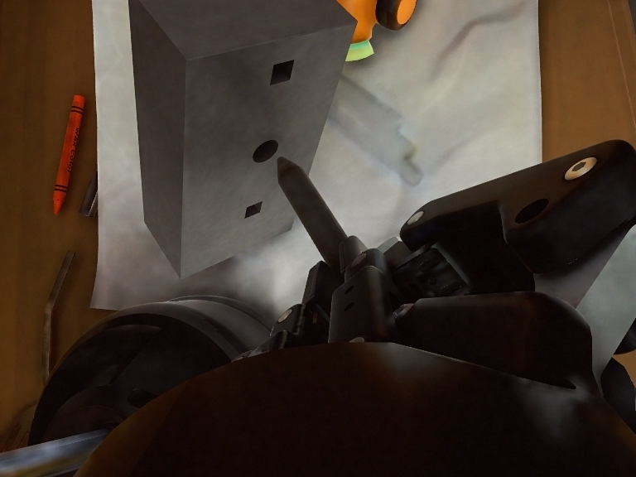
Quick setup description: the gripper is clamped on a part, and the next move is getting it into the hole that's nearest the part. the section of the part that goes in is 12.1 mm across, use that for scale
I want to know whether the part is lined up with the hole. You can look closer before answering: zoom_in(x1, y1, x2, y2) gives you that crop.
zoom_in(240, 110, 370, 240)
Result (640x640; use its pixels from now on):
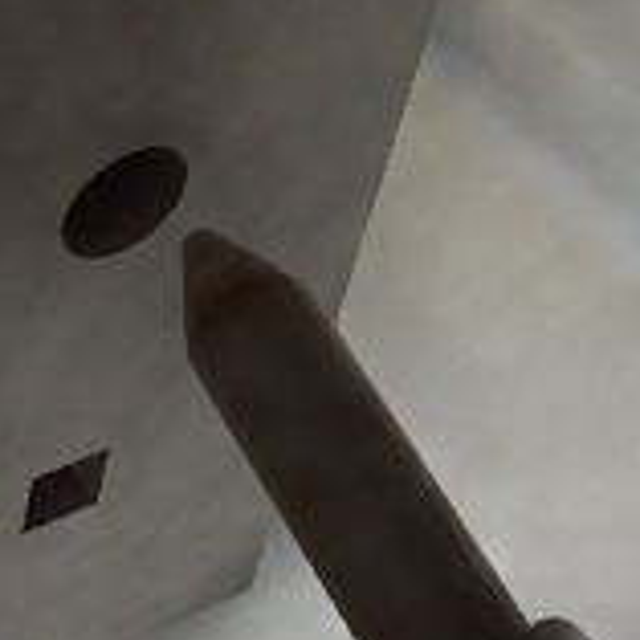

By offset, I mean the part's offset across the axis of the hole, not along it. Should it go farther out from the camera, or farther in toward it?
Farther out from the camera, 1.8 mm.

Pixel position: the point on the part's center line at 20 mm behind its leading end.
[289, 388]

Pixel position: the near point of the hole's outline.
[98, 171]

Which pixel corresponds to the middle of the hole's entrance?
[125, 203]

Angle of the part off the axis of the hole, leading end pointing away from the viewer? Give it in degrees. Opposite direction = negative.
+13.4

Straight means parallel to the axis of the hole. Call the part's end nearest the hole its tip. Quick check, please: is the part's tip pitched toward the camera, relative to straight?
No

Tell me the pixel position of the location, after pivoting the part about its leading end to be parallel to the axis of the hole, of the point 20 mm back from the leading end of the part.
[325, 399]

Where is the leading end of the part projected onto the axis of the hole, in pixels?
[177, 268]

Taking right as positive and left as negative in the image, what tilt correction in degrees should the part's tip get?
-5.2°

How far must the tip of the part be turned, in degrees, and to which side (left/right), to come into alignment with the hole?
5.2 degrees, left

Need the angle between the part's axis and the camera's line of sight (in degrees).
46.2

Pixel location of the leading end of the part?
[195, 239]

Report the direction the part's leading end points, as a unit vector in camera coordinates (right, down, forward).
[-0.43, -0.71, 0.56]

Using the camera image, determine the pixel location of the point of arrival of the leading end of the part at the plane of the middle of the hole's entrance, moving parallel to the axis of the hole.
[143, 174]

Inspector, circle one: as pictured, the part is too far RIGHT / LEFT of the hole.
Right

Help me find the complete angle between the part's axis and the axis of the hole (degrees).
14.4
